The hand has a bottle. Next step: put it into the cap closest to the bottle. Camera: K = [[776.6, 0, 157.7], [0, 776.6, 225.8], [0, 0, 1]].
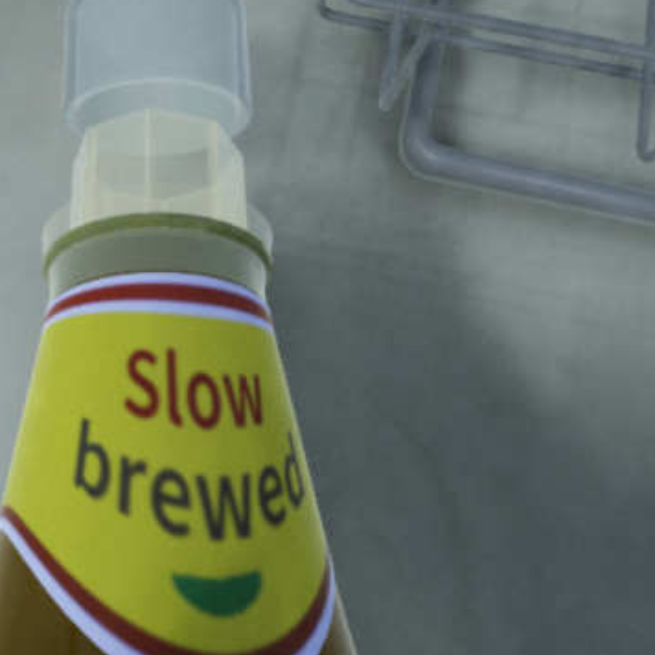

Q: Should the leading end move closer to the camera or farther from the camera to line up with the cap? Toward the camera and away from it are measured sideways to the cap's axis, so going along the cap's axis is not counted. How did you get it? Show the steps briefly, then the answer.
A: Leading end at (157, 159), cap at (156, 120)
Gap along the axis ≈ 9.8 mm
Pushed straight in, it lands at (156, 102)
Its miss has a component of 17.9 px closer to the camera
Scale that way ≈ 2.63 px/mm
Offset = 17.9 / 2.63 = 6.8 mm
Answer: Farther

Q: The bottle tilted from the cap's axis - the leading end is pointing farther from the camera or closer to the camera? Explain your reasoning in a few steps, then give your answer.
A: If it were straight, the bottle would be seen about 68° from end-on
It's seen about 56° from end-on
Its tail end leans 68 - 56 = 12° closer to the camera, so its leading end points farther from the camera
Answer: Farther
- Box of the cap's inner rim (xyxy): [75, 82, 239, 151]
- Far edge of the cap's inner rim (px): (157, 152)
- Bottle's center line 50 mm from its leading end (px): (159, 491)
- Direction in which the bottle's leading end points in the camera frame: [-0.01, -0.87, 0.49]
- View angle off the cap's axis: 65°
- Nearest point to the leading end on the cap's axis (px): (157, 175)
